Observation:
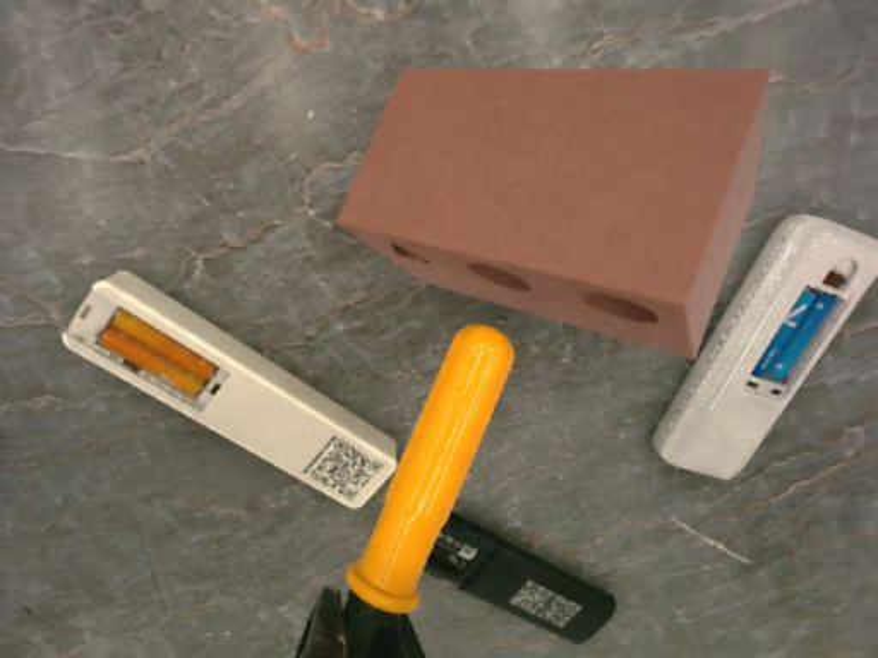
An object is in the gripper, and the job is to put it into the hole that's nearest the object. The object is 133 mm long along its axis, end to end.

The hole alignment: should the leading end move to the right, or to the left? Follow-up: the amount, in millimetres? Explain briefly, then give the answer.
Leading end at [492, 328], hole at [498, 277]
Gap along the axis ≈ 13.1 mm
Pushed straight in, it lands at [510, 283]
Its miss has a component of 13.0 px to the right
Scale that way ≈ 3.77 px/mm
Offset = 13.0 / 3.77 = 3.4 mm
=> 3.4 mm left
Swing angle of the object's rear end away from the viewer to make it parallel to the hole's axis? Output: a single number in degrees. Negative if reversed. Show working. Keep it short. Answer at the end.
If it were straight, the object would be seen about 83° from end-on
It's seen about 82° from end-on
Its rear end leans 83 - 82 = 1° toward the viewer, so its leading end points away from the viewer
=> 1
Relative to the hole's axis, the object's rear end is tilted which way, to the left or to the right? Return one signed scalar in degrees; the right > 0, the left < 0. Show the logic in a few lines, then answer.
Leading end at [492, 328]
50 mm back along its center line: [416, 505]
If it were straight, that would be at [421, 507]
The difference has a component of 5.5 px to the left
At about 3.9 px/mm, that's 5.5 / 3.9 = 1.4 mm
Its rear end leans asin(1.4 / 50) = 2° that way, so its leading end points to the right
=> -2
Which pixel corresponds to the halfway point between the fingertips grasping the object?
[345, 648]
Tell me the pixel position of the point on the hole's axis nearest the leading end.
[480, 322]
